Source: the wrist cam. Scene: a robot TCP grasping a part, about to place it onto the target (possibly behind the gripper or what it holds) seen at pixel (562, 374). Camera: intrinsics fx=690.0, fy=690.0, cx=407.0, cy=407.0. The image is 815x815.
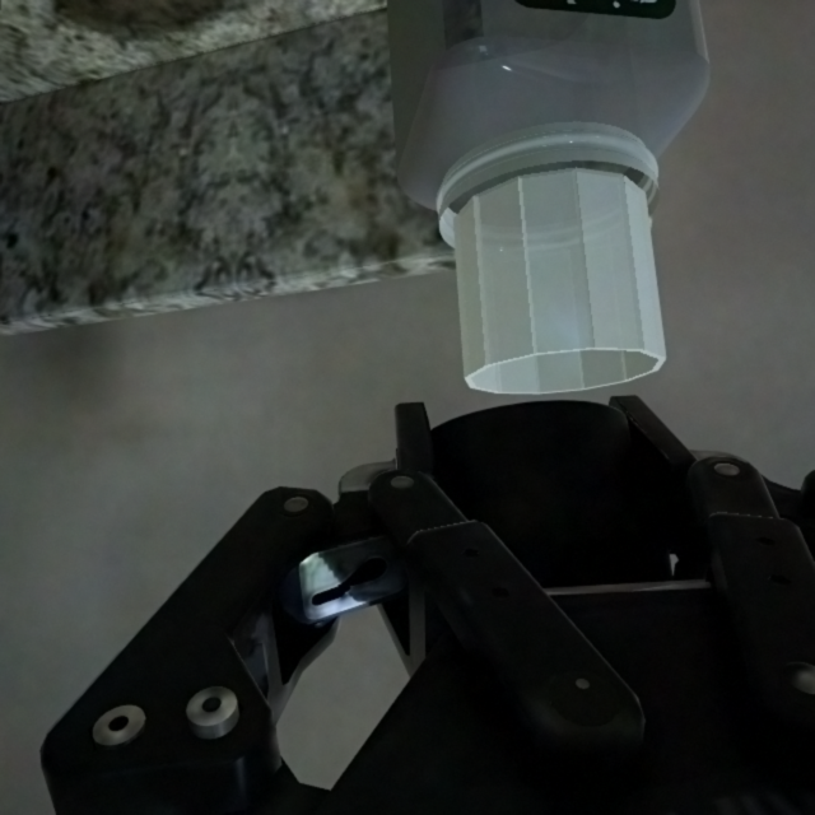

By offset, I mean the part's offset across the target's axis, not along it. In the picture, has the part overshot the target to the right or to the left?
It has overshot to the left.
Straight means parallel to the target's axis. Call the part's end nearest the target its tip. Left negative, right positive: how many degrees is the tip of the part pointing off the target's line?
-3°
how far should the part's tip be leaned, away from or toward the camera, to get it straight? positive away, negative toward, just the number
-8°
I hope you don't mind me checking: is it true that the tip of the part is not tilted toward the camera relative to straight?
Yes
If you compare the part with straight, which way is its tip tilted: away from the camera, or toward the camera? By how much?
Away from the camera, 8 degrees
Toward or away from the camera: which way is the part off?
Away from the camera
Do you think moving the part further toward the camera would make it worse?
No
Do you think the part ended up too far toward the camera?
No
